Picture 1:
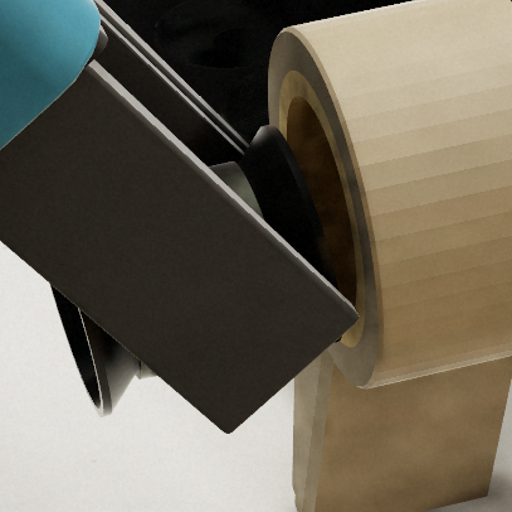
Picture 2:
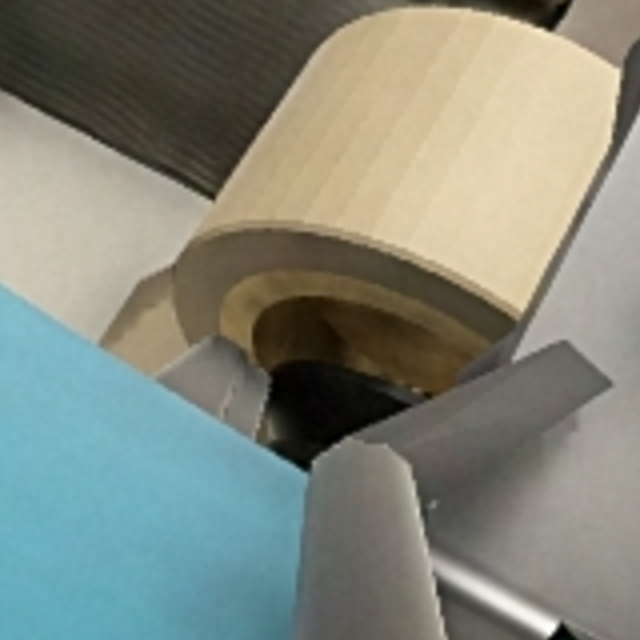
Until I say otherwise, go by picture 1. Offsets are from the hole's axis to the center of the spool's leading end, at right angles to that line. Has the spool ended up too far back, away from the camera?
No

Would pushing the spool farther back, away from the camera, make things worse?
No

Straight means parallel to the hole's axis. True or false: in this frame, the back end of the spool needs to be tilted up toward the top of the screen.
True

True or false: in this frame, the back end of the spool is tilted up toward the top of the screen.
False

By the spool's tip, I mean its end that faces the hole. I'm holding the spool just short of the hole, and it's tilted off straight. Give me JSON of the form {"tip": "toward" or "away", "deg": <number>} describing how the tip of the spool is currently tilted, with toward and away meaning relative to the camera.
{"tip": "toward", "deg": 2.8}

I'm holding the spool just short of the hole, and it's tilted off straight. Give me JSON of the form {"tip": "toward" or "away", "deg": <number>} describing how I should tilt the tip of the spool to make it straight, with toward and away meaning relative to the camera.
{"tip": "away", "deg": 2.8}

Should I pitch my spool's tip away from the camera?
Yes.

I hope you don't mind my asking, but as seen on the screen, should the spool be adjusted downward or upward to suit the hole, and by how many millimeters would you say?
Upward, 2.7 mm

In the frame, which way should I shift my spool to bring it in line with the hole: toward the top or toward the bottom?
top
